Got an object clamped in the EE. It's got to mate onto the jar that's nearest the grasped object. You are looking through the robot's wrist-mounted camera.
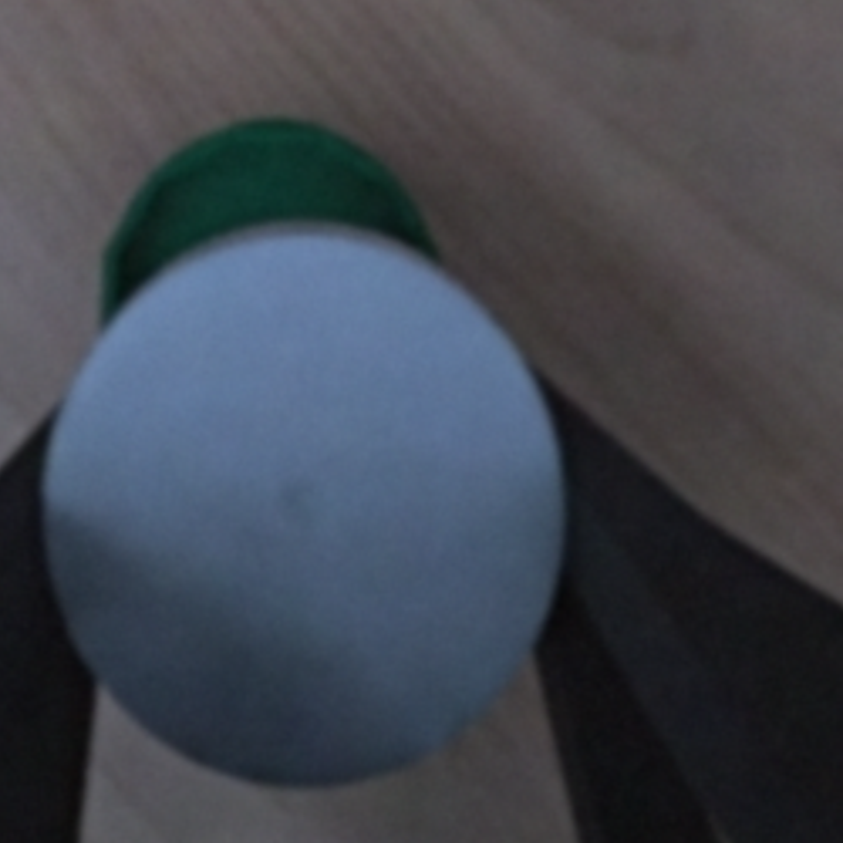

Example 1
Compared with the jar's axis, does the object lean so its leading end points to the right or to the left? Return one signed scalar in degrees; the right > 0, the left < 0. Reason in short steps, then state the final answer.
Leading end at (302, 467)
10 mm back along its center line: (304, 506)
If it were straight, that would be at (305, 505)
The difference has a component of 1.0 px to the left
At about 13.09 px/mm, that's 1.0 / 13.09 = 0.1 mm
Its back end leans asin(0.1 / 10) = 1° that way, so its leading end points to the right
=> 1

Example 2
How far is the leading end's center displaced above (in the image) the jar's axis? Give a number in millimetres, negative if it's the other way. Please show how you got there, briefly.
Leading end at (302, 467), jar at (270, 301)
Gap along the axis ≈ 14.6 mm
Pushed straight on, it lands at (299, 424)
Its miss has a component of 123.4 px toward the bottom of the picture
Scale that way ≈ 10.5 px/mm
Offset = 123.4 / 10.5 = 11.8 mm
=> -11.8

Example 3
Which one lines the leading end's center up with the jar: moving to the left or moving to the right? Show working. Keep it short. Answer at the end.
Leading end at (302, 467), jar at (270, 301)
Gap along the axis ≈ 14.6 mm
Pushed straight on, it lands at (299, 424)
Its miss has a component of 29.2 px to the right
Scale that way ≈ 10.04 px/mm
Offset = 29.2 / 10.04 = 2.9 mm
=> left
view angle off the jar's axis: 8°
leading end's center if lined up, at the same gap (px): (269, 324)
